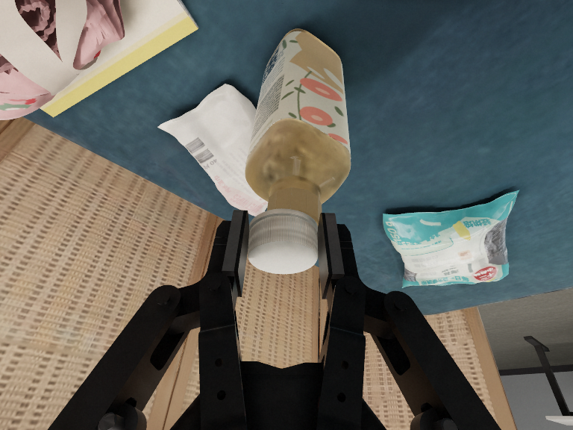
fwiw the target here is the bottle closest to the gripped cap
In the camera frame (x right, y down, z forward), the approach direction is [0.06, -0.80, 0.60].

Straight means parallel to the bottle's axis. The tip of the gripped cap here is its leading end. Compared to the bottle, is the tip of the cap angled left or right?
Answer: Left.
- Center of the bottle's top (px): [293, 226]
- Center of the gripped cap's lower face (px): [283, 229]
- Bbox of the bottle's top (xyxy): [264, 209, 321, 241]
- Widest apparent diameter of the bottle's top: 57 px
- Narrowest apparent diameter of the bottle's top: 32 px
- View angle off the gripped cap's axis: 56°
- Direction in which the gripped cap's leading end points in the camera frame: [0.01, -0.80, 0.60]
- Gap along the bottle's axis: 3.7 mm
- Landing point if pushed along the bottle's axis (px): [283, 224]
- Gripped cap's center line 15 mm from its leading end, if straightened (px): [281, 253]
